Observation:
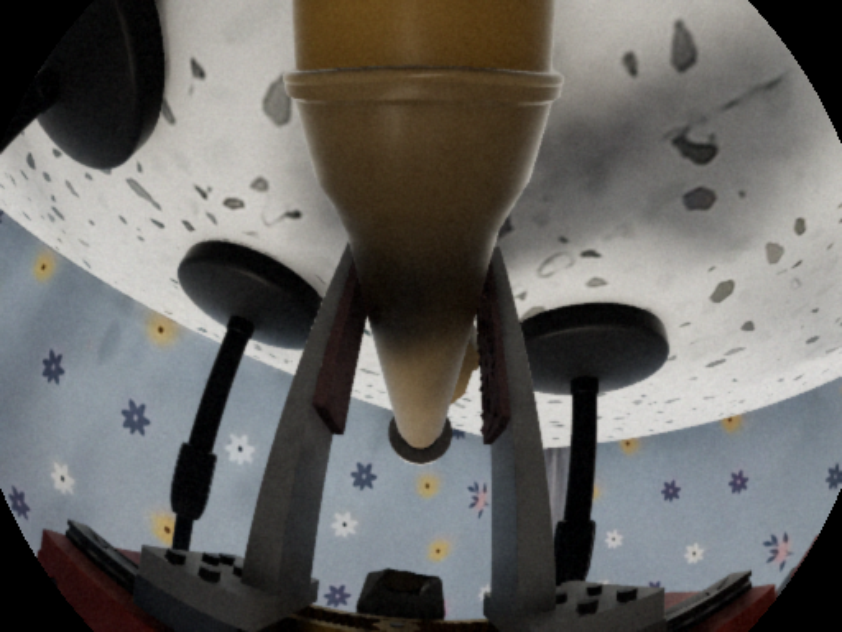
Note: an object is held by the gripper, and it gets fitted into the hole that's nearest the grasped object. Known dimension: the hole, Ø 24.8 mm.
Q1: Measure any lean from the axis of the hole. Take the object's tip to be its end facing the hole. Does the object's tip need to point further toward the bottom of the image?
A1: No
